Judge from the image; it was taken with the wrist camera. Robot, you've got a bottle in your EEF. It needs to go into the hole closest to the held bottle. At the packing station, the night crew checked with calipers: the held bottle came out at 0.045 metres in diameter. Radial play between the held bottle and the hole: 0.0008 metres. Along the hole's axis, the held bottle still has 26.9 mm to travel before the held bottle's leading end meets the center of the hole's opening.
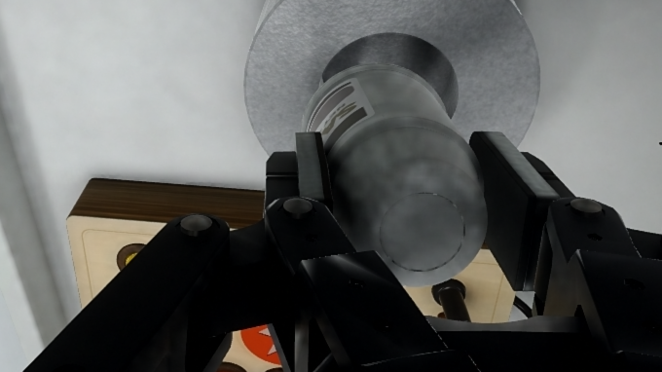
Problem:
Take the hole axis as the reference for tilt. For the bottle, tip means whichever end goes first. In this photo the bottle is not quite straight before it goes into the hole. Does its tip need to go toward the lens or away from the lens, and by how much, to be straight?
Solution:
Toward the lens, 15°

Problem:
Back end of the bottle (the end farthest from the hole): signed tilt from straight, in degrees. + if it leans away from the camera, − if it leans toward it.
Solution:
-15°

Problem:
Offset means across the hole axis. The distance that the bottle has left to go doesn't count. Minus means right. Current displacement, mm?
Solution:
5 mm

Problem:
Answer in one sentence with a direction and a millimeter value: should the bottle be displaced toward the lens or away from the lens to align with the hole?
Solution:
It should be displaced 2 mm away from the lens.

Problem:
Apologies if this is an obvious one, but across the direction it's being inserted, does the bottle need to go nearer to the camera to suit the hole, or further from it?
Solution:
further

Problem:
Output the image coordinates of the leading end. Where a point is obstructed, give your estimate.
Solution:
[373, 135]

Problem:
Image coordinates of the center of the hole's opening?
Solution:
[387, 96]

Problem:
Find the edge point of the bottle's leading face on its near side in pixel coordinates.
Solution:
[366, 63]

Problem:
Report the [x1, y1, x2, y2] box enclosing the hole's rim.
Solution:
[318, 32, 458, 153]

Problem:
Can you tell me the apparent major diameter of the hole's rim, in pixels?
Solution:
140 px

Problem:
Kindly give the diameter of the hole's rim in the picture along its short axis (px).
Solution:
121 px

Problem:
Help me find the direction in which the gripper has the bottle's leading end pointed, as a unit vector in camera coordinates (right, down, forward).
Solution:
[0.01, -0.24, 0.97]

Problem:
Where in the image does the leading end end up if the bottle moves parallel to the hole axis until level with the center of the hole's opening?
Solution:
[372, 93]

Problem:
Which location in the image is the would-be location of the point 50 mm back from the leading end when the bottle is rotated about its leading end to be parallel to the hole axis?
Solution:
[378, 247]

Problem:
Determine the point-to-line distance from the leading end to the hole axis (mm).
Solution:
5 mm
